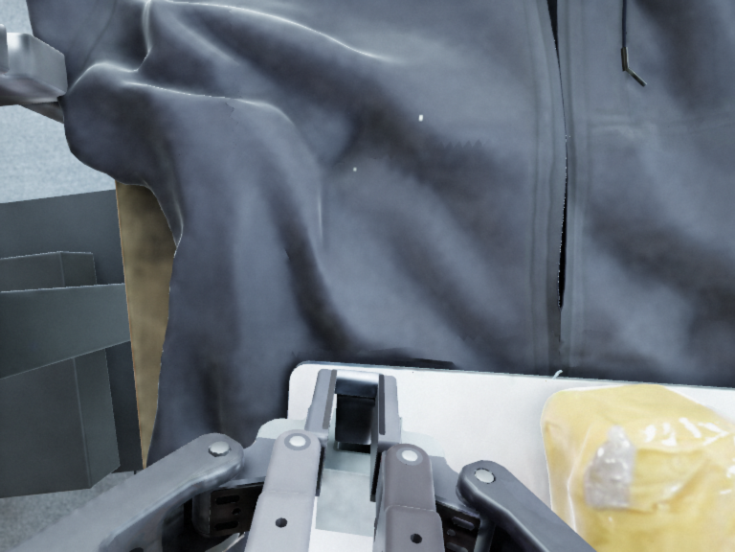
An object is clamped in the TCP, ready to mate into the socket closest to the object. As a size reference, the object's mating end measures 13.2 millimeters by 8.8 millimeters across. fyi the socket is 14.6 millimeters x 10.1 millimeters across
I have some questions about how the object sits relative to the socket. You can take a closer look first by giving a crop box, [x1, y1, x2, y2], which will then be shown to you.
[280, 360, 430, 510]
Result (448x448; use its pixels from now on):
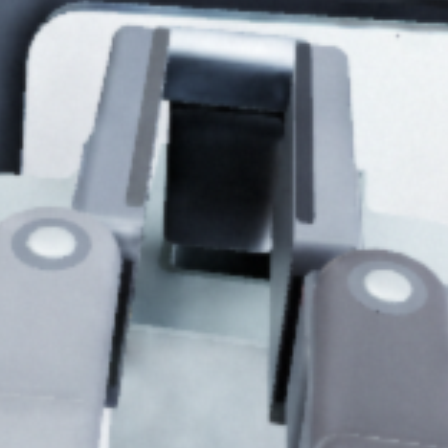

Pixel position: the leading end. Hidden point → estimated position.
(218, 230)

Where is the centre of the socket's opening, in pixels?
(235, 246)

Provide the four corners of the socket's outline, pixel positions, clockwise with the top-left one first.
(179, 210), (299, 225), (293, 283), (167, 267)

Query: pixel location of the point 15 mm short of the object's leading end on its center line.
(227, 121)

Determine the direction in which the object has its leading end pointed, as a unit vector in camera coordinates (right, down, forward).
[-0.08, 0.94, 0.34]

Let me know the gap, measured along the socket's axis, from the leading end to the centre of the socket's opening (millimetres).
2.1

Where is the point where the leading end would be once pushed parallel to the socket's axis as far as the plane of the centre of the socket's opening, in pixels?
(216, 245)

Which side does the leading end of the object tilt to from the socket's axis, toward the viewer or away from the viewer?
Toward

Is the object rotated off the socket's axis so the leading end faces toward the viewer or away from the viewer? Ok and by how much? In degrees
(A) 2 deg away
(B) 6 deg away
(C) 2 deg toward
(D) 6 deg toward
C

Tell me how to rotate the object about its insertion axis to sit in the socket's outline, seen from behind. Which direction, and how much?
Clockwise, 3 degrees
